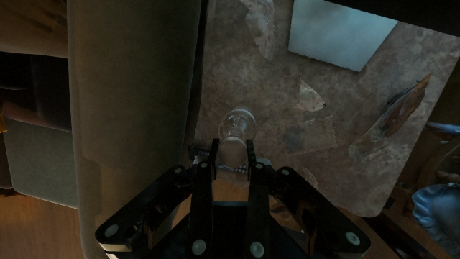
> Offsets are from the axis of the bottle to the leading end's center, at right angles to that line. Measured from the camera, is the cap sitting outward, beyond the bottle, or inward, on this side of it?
Inward

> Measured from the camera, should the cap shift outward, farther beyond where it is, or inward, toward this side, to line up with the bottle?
Outward
